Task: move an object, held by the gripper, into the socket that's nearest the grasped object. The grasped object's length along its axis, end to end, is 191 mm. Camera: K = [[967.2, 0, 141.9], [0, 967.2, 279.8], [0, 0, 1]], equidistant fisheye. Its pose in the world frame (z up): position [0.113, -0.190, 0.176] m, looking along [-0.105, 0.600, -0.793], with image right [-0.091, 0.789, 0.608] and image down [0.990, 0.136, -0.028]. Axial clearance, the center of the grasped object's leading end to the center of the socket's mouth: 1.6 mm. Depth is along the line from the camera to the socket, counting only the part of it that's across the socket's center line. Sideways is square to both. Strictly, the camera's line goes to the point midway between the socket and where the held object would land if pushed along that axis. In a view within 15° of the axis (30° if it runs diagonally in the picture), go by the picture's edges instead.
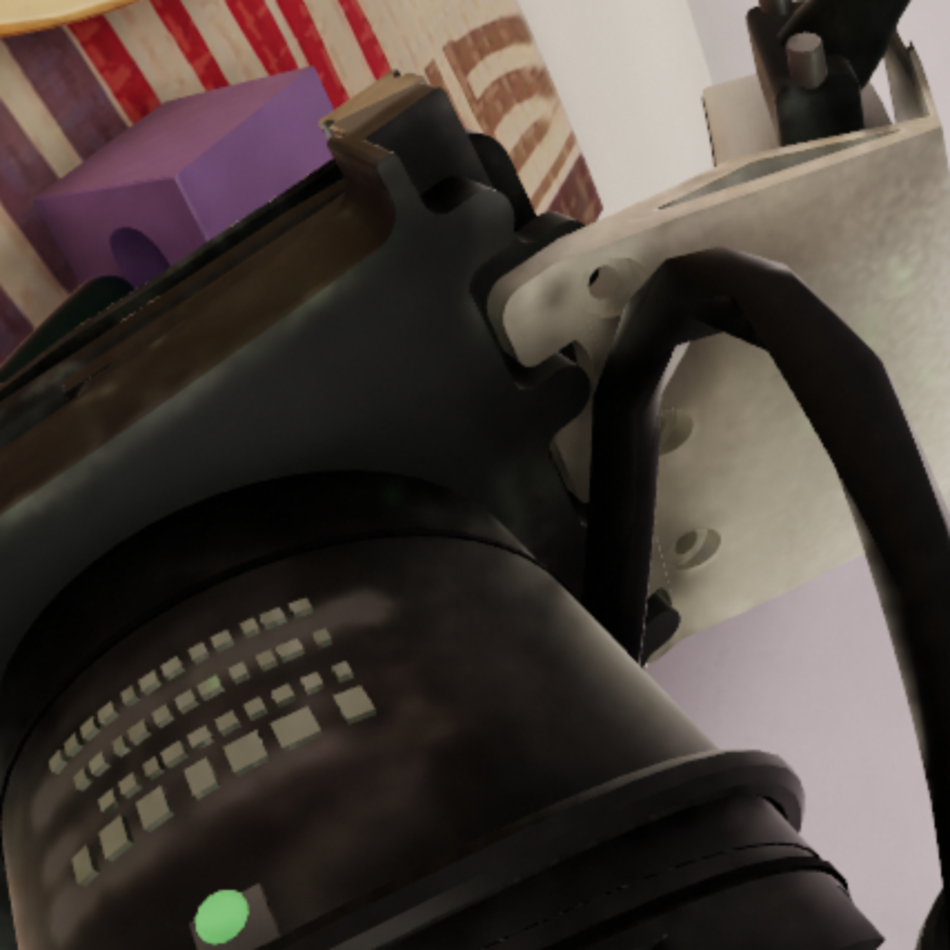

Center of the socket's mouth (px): (146,271)
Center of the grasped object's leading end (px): (129,287)
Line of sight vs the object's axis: 63.2°
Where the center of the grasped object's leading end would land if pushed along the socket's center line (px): (134,282)

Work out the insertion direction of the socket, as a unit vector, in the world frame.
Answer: [-0.67, 0.74, 0.00]

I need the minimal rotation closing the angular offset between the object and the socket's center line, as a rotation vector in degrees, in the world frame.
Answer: [-1, -1, -5]

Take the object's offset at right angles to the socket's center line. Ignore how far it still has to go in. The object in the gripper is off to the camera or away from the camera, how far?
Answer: Away from the camera, 6.7 mm.

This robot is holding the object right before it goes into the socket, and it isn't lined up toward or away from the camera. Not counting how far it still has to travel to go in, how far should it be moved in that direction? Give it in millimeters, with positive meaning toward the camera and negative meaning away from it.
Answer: +6.7 mm

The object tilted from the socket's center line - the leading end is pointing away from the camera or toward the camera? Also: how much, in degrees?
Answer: 3.3° toward

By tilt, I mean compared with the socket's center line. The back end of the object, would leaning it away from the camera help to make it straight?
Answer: No

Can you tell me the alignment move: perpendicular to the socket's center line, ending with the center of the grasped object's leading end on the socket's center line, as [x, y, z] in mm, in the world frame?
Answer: [-2.0, -1.8, 6.1]

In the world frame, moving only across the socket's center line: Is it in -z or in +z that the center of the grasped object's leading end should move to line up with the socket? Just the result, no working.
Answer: +z
